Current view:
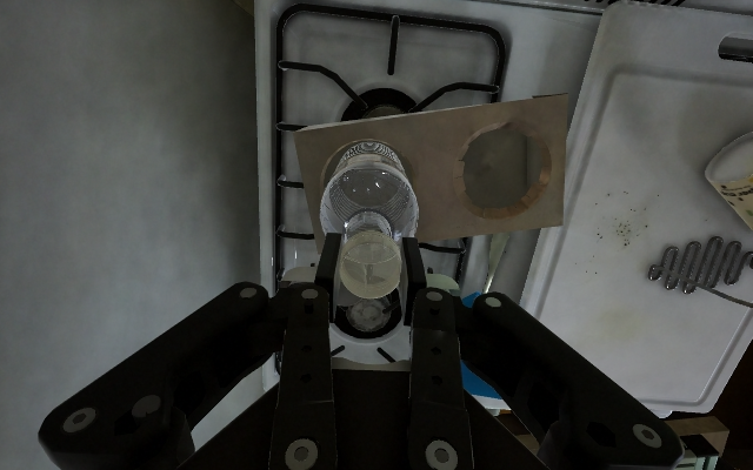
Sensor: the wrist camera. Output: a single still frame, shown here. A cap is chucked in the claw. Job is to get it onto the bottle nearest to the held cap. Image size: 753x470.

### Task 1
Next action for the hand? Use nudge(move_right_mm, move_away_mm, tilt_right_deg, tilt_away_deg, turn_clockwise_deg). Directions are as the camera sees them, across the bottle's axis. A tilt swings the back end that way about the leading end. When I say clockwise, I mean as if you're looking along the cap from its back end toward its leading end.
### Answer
nudge(-1.4, -0.1, -1, 1, 0)
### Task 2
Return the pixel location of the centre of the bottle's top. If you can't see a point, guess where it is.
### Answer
(368, 241)
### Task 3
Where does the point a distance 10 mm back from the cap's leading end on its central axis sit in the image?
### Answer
(371, 268)
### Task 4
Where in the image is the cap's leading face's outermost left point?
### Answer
(340, 259)
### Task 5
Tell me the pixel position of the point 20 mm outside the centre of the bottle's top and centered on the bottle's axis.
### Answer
(367, 256)
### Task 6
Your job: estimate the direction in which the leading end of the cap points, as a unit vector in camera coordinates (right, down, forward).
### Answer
[-0.02, -0.32, 0.95]
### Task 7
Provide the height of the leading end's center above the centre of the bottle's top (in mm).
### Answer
22.7 mm
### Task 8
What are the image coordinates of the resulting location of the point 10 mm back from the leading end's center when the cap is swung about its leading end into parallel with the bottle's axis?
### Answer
(370, 269)
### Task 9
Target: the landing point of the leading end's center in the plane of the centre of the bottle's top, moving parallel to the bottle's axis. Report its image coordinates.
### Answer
(371, 241)
